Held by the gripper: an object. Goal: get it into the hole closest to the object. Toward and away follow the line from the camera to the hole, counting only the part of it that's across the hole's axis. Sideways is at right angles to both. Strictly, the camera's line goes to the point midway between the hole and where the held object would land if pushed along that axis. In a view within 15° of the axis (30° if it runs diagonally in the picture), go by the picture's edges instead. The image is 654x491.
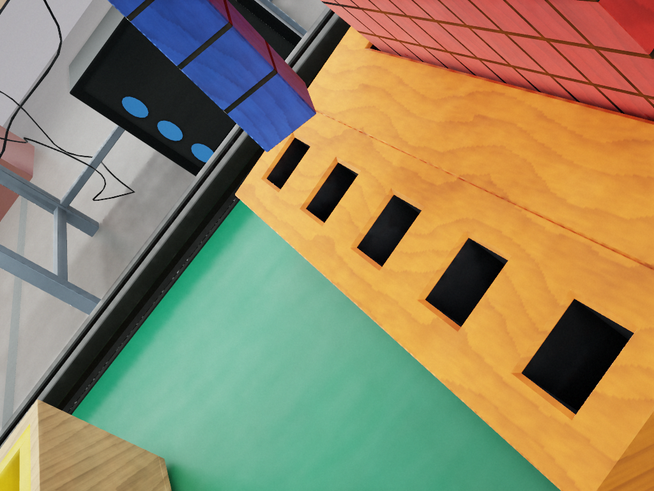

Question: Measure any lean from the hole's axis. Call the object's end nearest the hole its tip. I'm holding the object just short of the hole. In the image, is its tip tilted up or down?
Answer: Down
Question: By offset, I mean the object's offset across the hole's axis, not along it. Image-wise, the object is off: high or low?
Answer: High
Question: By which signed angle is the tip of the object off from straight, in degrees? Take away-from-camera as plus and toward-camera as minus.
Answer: +8.4°
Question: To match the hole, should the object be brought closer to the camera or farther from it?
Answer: Closer
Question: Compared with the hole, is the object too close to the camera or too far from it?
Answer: Too far
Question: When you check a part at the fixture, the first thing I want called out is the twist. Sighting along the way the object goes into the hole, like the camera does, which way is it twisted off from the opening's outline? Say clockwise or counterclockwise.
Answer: clockwise
